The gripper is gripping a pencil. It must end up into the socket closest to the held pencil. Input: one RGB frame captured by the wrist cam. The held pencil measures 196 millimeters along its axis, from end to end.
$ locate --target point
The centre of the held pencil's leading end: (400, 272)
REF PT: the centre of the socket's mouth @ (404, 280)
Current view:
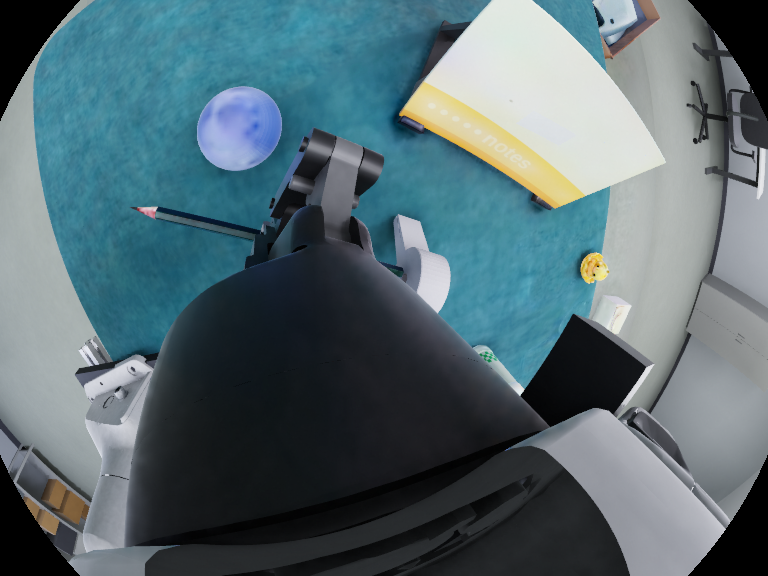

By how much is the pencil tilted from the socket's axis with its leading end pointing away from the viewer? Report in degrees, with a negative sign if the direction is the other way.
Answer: 9
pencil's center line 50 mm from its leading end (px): (340, 257)
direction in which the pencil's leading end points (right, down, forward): [0.84, 0.19, 0.50]
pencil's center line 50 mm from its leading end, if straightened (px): (337, 256)
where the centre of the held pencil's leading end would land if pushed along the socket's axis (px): (404, 273)
